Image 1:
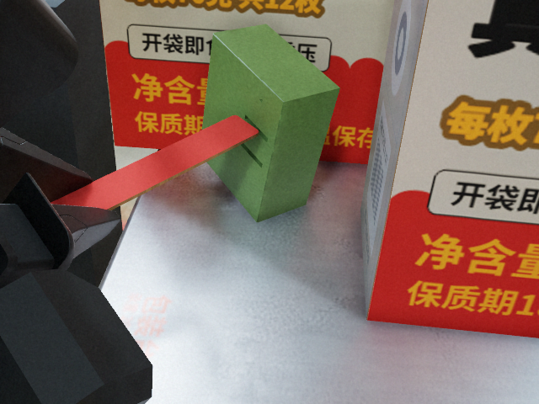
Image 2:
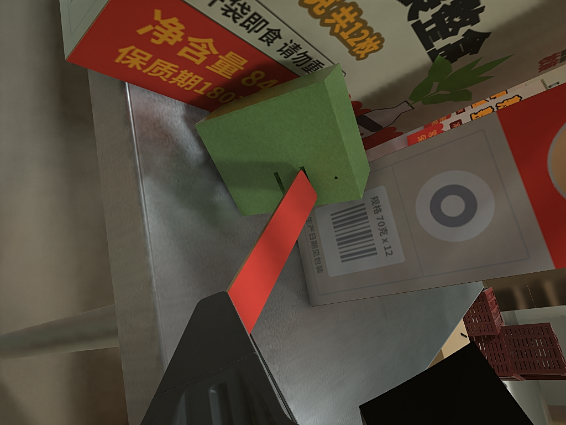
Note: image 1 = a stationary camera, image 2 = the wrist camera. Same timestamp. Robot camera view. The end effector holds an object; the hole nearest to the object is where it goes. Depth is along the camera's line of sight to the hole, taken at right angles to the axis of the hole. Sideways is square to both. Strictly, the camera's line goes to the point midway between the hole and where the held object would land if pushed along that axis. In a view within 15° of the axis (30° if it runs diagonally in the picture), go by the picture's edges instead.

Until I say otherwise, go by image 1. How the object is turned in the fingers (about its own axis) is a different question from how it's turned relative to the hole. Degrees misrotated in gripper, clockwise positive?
-19°
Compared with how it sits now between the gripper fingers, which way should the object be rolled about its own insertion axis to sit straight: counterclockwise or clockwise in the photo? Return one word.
clockwise
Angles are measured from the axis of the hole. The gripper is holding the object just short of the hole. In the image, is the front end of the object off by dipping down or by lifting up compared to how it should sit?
up
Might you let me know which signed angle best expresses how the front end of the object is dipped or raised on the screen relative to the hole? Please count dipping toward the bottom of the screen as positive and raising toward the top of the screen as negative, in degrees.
-10°
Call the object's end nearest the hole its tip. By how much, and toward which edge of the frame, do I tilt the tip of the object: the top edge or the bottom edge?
10° toward the bottom edge
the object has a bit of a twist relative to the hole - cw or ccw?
ccw
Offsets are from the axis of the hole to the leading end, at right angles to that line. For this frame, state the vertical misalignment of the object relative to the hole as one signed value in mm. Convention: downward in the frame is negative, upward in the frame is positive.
+3 mm
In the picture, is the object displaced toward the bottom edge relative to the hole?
No
